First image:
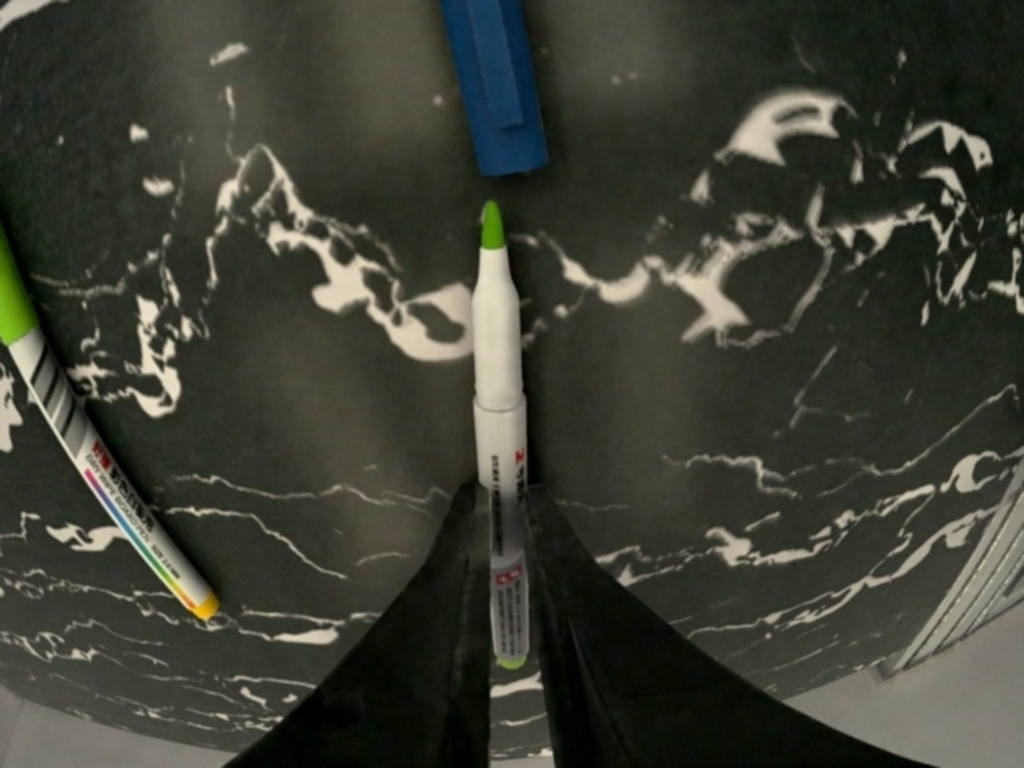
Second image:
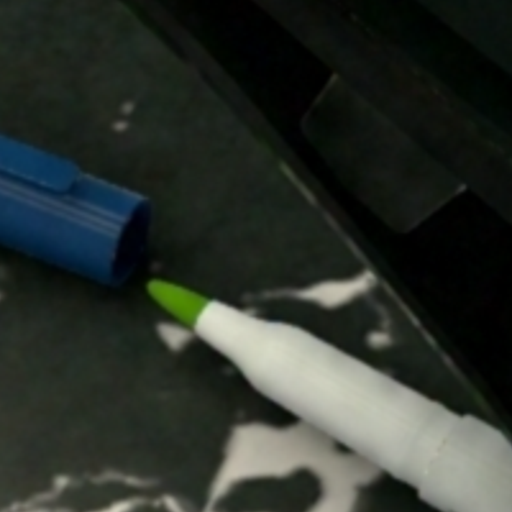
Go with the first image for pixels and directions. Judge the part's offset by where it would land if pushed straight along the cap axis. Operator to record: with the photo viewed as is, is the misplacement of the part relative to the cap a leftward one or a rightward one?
Leftward
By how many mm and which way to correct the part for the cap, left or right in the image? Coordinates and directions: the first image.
4.6 mm right
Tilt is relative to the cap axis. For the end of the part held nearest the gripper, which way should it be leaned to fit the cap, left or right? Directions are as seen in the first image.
right
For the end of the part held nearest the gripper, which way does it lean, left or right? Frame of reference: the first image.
left
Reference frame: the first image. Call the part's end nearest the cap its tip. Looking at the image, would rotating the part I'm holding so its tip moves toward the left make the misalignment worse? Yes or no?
No
